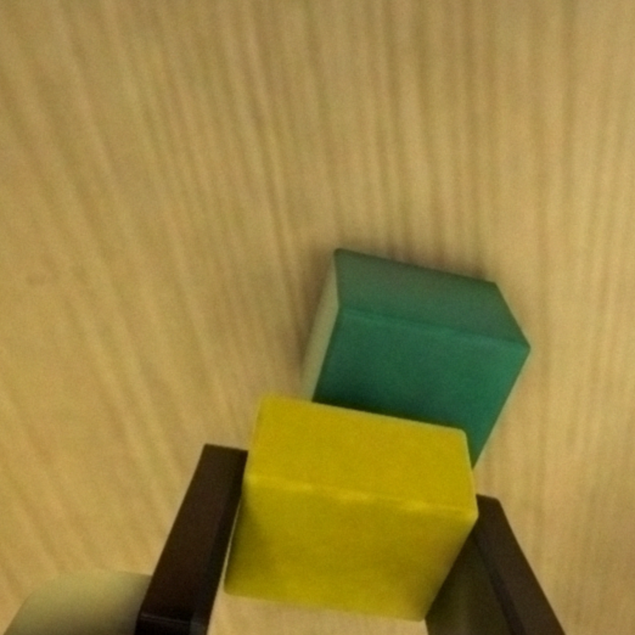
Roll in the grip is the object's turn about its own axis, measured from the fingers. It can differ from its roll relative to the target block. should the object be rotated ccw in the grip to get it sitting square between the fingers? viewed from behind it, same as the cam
no
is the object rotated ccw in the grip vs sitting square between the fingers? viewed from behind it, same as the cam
yes
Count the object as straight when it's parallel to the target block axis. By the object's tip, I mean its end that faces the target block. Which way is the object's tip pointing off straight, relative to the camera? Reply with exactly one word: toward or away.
toward
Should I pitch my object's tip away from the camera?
Yes.
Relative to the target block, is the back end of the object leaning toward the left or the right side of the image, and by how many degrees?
Toward the left side, 6 degrees
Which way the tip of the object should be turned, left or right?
It should be turned to the left.
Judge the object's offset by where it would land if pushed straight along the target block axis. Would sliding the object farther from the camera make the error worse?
Yes
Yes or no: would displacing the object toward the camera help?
Yes
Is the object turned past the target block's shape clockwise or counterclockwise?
counterclockwise
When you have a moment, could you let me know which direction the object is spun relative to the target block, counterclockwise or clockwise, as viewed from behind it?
Counterclockwise
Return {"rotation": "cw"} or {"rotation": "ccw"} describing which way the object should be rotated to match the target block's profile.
{"rotation": "cw"}
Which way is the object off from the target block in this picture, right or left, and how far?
Left, 12.5 mm
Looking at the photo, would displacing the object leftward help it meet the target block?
No
